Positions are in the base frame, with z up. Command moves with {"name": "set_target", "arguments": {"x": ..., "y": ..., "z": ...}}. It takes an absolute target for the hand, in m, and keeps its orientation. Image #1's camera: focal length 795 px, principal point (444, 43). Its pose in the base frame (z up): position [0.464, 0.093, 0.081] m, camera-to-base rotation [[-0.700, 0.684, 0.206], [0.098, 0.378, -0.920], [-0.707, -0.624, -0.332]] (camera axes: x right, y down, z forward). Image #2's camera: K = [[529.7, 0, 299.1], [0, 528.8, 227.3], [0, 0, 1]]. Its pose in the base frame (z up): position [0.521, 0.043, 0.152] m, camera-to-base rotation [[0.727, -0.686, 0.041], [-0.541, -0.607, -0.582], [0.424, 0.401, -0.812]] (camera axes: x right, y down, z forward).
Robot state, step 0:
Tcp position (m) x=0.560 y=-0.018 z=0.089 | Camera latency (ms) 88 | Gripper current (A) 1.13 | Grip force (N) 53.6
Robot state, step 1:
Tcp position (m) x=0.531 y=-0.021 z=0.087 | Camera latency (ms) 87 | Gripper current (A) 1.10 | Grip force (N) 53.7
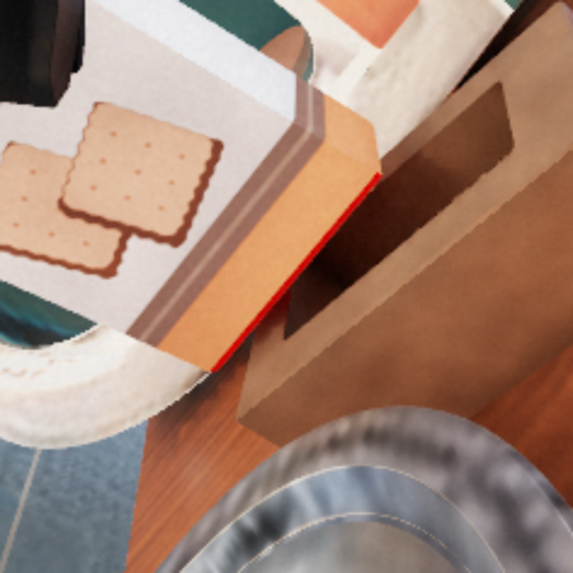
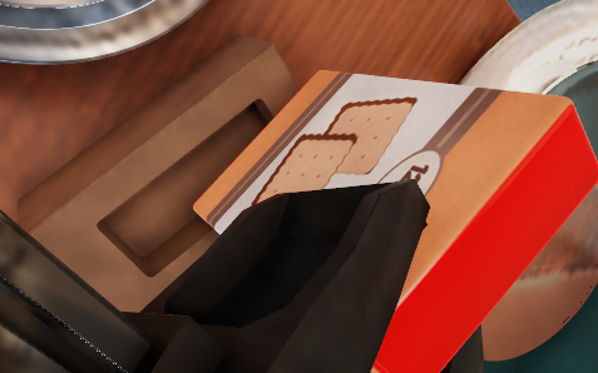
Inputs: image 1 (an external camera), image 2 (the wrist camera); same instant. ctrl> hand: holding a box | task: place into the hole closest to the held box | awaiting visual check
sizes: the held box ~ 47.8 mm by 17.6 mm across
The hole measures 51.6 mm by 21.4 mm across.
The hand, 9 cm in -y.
{"name": "set_target", "arguments": {"x": 0.531, "y": -0.111, "z": 0.087}}

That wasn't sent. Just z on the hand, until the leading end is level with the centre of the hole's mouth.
{"name": "set_target", "arguments": {"x": 0.531, "y": -0.021, "z": 0.083}}
